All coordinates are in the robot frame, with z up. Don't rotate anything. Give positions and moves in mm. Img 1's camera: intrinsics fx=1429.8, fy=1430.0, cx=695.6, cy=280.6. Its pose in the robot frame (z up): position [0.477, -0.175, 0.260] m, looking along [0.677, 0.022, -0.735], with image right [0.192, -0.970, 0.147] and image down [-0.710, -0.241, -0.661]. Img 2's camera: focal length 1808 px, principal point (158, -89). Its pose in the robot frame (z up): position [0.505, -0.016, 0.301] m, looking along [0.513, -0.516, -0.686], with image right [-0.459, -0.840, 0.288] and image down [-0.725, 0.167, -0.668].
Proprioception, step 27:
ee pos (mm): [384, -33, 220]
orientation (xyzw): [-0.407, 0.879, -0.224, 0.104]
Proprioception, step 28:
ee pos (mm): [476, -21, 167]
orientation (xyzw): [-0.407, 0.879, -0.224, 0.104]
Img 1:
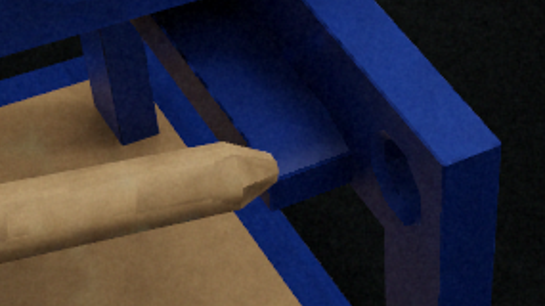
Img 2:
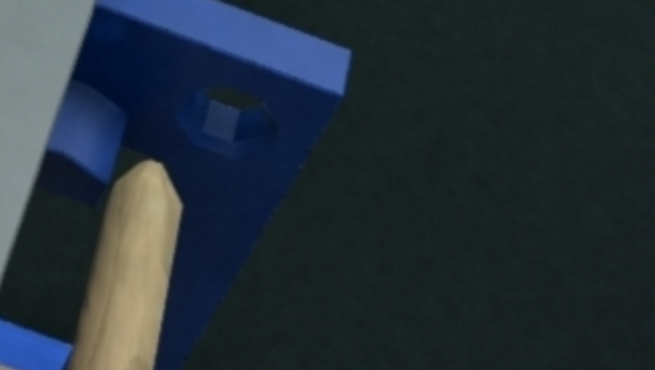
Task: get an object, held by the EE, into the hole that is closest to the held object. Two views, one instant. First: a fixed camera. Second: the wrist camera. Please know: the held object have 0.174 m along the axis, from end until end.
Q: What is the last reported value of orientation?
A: [-0.407, 0.879, -0.224, 0.104]

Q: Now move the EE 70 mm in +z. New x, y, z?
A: [476, -21, 237]
